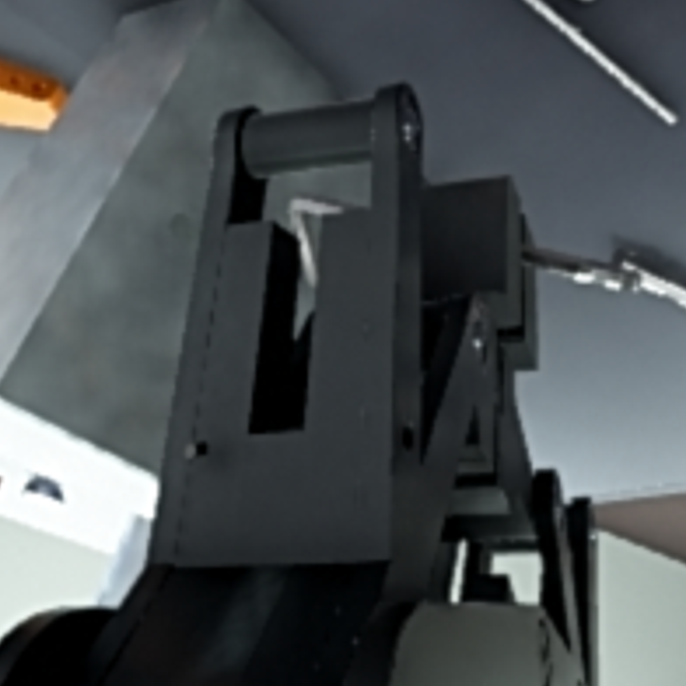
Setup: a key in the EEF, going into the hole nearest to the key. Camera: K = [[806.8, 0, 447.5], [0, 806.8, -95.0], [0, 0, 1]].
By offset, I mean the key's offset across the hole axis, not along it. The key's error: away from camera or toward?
Toward the camera.
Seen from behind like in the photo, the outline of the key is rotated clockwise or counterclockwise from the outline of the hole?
clockwise
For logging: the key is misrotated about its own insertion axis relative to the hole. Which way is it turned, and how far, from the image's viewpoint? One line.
clockwise 23.4 degrees
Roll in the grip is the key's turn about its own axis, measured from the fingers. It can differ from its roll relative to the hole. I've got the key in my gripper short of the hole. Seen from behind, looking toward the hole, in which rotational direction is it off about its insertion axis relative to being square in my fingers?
Clockwise
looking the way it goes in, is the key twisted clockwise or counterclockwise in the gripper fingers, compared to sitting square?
clockwise
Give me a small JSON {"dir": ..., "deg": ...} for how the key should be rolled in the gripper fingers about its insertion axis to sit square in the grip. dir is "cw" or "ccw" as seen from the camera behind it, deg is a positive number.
{"dir": "ccw", "deg": 15.7}
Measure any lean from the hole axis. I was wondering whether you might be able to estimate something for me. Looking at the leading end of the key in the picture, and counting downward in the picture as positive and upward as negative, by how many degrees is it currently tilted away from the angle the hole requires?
-14.3°
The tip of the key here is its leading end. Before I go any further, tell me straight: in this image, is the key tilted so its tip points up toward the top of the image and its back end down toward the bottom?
Yes
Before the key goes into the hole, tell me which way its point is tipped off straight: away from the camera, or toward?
Toward
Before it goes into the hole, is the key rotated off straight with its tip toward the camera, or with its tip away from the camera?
It's rotated with its tip toward the camera.
